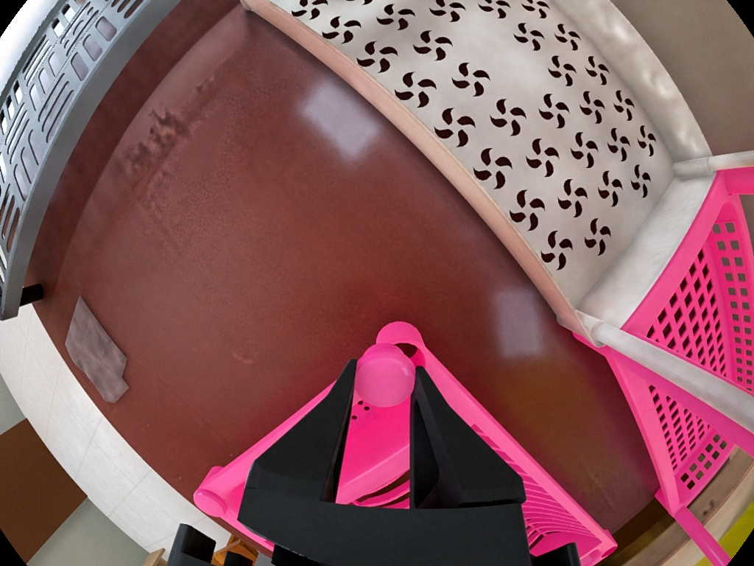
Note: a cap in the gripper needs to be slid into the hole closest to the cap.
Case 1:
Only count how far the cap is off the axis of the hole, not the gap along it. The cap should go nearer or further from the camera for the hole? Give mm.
Further, 3 mm.

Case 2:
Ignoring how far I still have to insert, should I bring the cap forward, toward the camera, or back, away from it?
I should bring it back.

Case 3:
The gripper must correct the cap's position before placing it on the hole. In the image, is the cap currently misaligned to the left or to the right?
To the left

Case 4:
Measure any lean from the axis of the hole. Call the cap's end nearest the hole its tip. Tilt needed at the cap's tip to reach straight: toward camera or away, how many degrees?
Away, 5°

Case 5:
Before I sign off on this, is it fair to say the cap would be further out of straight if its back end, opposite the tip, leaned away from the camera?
Yes
